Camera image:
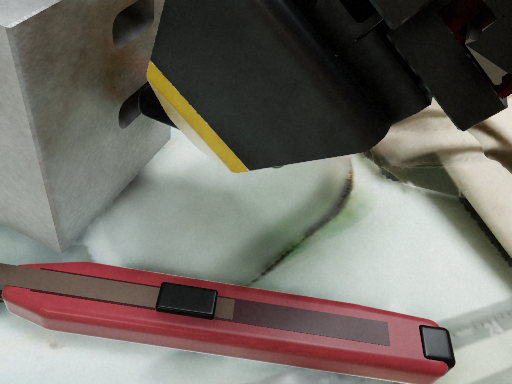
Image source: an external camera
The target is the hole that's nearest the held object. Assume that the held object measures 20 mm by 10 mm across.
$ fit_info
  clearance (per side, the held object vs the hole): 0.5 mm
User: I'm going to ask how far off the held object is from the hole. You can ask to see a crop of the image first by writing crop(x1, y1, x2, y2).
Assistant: crop(100, 30, 220, 150)
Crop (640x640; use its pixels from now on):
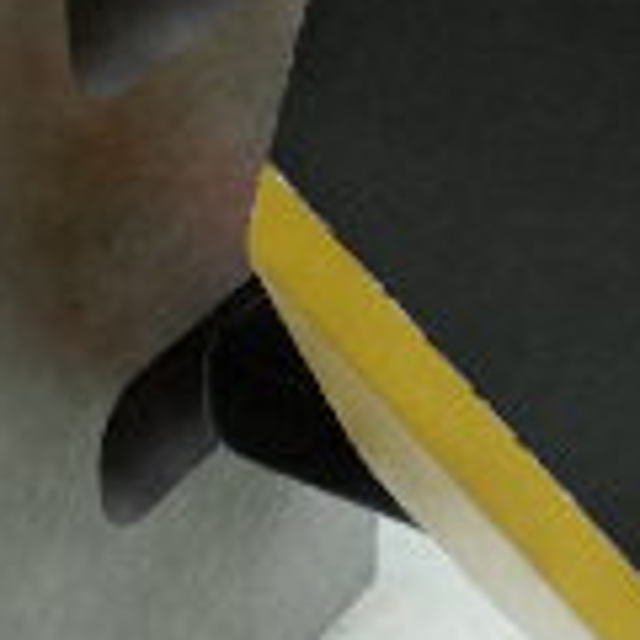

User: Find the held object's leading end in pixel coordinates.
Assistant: (268, 321)

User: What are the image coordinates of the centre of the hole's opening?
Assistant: (198, 395)

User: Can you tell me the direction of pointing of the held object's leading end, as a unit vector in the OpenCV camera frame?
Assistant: [-0.91, -0.39, 0.17]

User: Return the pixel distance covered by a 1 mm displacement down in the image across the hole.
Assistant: 16.0

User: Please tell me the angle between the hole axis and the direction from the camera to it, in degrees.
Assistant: 63 degrees

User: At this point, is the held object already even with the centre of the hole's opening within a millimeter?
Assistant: yes

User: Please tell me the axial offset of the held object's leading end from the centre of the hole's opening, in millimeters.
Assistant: 0.1 mm

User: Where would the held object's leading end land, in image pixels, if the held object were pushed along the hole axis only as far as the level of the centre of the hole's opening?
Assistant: (266, 320)

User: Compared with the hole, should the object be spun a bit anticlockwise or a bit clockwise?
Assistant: anticlockwise

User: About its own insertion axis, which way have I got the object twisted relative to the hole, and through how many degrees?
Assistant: Clockwise, through 4 degrees.

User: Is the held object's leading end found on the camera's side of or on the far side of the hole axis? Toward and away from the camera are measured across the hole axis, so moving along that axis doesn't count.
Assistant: far side

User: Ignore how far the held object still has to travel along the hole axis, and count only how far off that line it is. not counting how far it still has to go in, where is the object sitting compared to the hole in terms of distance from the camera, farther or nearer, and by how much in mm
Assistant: farther, 5.1 mm
